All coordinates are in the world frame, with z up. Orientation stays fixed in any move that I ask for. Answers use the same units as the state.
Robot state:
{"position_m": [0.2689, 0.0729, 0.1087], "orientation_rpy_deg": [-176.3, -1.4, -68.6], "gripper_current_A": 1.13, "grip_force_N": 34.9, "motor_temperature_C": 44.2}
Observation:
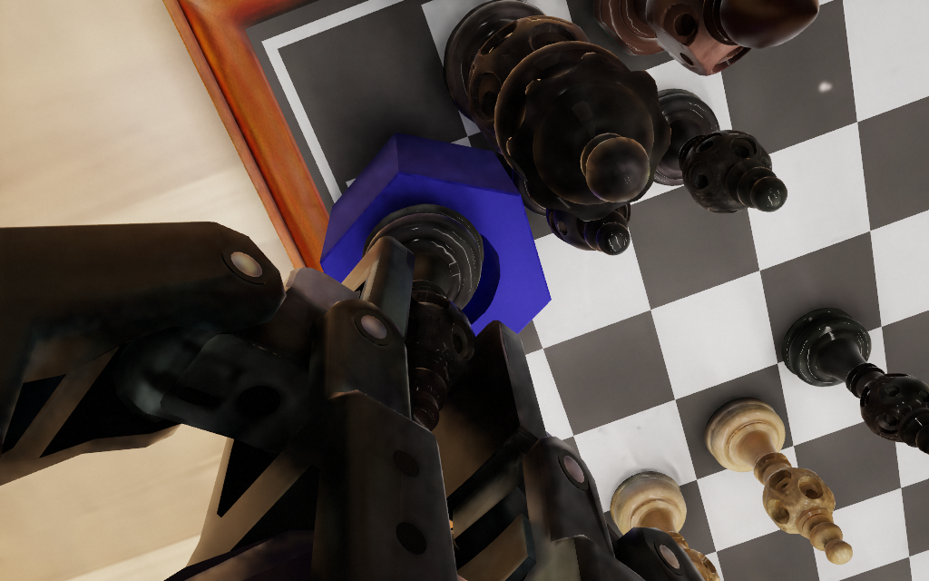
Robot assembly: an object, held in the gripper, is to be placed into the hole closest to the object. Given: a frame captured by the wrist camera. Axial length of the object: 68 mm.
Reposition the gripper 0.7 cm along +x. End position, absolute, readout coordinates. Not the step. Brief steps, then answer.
Now at [0.2689, 0.0729, 0.1087]
Move by [0.0070, 0.0000, 0.0000]
x: 0.2689 + 0.0070 = 0.2759
y: 0.0729 + 0.0000 = 0.0729
z: 0.1087 + 0.0000 = 0.1087
Final answer: [0.2759, 0.0729, 0.1087]
